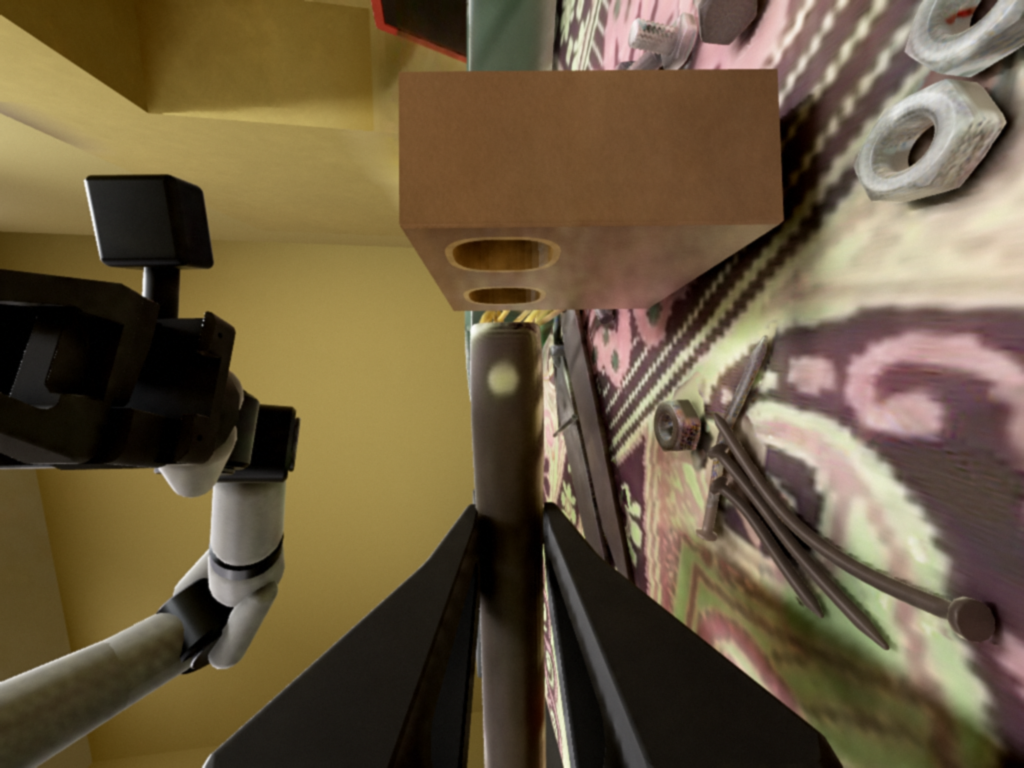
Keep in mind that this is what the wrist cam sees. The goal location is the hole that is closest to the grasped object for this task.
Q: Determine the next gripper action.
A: Swing the grasped object's tail end 7° nearer to the camera, pivoting on its leading end. Shift the grasped object 8.1 mm further from the camera. Then guide it straight in.

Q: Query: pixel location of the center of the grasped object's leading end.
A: (505, 323)

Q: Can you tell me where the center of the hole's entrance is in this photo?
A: (504, 296)

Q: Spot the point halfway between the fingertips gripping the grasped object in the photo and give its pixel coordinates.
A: (512, 519)

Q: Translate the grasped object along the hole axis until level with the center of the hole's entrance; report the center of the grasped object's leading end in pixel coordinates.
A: (504, 288)

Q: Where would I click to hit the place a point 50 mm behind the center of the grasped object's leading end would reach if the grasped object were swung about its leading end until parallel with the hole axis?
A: (508, 514)
